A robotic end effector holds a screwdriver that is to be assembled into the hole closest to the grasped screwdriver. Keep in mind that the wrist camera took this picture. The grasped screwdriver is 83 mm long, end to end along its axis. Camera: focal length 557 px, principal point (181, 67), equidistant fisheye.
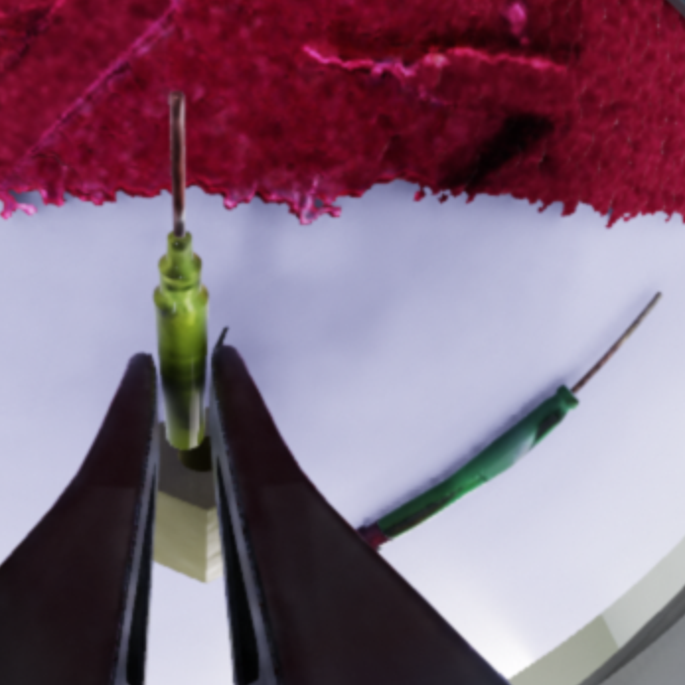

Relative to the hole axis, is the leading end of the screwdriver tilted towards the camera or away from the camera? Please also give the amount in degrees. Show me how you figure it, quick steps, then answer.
Leading end at (185, 435)
50 mm back along its center line: (180, 282)
If it were straight, that would be at (178, 244)
The difference has a component of 33.1 px towards the camera
At about 3.22 px/mm, that's 33.1 / 3.22 = 10.3 mm
Its tail end leans asin(10.3 / 50) = 12° that way, so its leading end points away from the camera
So: 12 degrees away
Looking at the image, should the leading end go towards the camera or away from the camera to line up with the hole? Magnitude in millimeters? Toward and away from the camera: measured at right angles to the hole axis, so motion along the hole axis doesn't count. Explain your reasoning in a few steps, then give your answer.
Leading end at (185, 435), hole at (203, 453)
Gap along the axis ≈ 12.7 mm
Pushed straight in, it lands at (186, 468)
Its miss has a component of 14.3 px towards the camera
Scale that way ≈ 3.16 px/mm
Offset = 14.3 / 3.16 = 4.5 mm
So: 4.5 mm away
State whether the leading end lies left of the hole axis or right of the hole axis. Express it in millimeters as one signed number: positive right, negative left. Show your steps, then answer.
Leading end at (185, 435), hole at (203, 453)
Gap along the axis ≈ 12.7 mm
Pushed straight in, it lands at (186, 468)
Its miss has a component of 17.5 px left
Scale that way ≈ 4.34 px/mm
Offset = 17.5 / 4.34 = 4.0 mm
So: -4.0
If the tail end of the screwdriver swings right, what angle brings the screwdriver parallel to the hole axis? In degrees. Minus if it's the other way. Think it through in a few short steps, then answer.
Leading end at (185, 435)
50 mm back along its center line: (180, 282)
If it were straight, that would be at (178, 244)
The difference has a component of 1.9 px right
At about 6.2 px/mm, that's 1.9 / 6.2 = 0.3 mm
Its tail end leans asin(0.3 / 50) = 0° that way
So: 0
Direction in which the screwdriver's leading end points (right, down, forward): [0.02, 0.92, 0.40]
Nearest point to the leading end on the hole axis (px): (203, 420)
